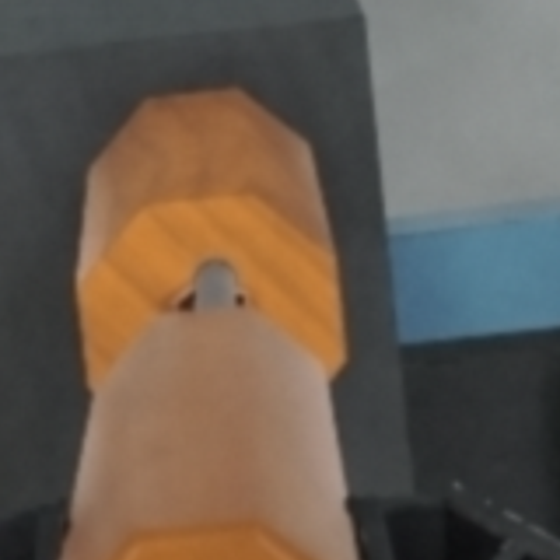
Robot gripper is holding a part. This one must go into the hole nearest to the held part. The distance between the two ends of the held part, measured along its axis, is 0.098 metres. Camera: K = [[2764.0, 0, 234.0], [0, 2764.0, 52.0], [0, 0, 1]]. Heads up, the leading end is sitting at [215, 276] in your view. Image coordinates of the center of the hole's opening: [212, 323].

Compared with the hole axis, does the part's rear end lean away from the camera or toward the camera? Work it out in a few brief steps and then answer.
If it were straight, the part would be seen about 15° from end-on
It's seen about 10° from end-on
Its rear end leans 15 - 10 = 5° toward the camera, so its leading end points away from the camera
Answer: toward
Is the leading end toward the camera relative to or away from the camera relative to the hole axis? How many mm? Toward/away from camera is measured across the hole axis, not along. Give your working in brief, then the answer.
Leading end at [215, 276], hole at [212, 323]
Gap along the axis ≈ 14.6 mm
Pushed straight in, it lands at [212, 230]
Its miss has a component of 93.2 px toward the camera
Scale that way ≈ 11.45 px/mm
Offset = 93.2 / 11.45 = 8.1 mm
Answer: toward, 8.1 mm
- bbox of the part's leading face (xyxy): [193, 254, 238, 298]
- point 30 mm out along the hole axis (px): [219, 438]
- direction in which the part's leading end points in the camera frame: [0.00, -0.10, 0.99]
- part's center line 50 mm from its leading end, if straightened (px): [231, 492]
